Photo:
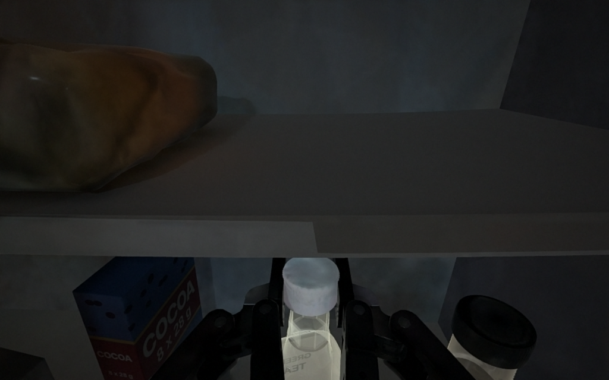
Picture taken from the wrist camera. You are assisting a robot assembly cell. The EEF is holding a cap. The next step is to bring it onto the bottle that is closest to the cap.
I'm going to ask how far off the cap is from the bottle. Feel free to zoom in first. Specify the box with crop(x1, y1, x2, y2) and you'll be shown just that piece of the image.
crop(250, 230, 390, 370)
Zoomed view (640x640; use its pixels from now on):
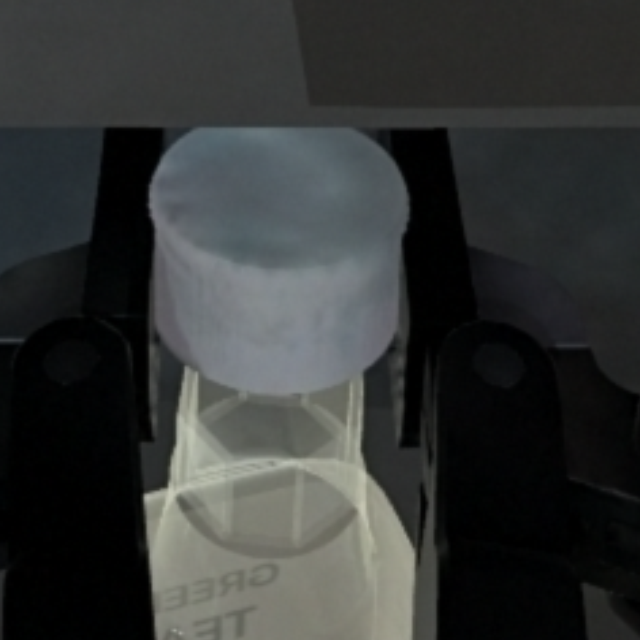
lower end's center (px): [274, 297]
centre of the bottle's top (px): [272, 391]
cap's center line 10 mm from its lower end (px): [277, 230]
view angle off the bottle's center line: 43.6 degrees
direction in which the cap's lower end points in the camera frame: [-0.02, 0.93, 0.36]
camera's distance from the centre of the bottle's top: 18.3 cm

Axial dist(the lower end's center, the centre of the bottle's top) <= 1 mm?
no
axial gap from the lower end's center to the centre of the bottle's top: 19.5 mm
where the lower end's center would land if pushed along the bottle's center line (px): [268, 417]
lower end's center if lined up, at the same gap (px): [278, 273]
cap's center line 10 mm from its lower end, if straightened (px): [278, 231]

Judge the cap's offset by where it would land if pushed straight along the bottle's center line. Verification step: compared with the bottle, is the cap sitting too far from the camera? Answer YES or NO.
NO

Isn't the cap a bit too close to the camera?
Yes

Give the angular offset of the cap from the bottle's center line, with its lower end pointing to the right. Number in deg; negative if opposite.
+0.7

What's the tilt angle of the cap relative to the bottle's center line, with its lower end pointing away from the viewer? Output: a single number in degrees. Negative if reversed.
-1.2
